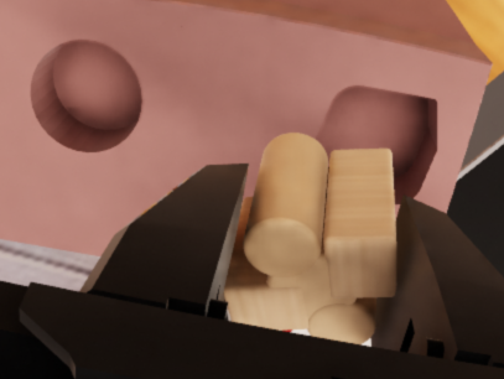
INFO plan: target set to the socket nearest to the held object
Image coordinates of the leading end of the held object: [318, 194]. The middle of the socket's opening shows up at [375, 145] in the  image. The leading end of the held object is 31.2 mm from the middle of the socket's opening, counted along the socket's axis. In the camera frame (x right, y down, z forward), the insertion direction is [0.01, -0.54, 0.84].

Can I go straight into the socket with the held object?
No. Tilt the held object's tail end 4° to the right and 10° nearer to the camera, pivoting on its leading end. Move the held object 12.8 mm to the right and 3.7 mm further from the camera. Then slide it straight in.
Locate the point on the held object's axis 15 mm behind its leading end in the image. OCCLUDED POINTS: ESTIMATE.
[313, 245]
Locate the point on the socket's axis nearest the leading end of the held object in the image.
[386, 205]
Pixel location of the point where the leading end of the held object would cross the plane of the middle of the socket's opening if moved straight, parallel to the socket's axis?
[319, 136]
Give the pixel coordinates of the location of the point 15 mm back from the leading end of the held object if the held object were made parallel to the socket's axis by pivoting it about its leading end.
[318, 233]
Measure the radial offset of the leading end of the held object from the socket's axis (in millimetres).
13.3
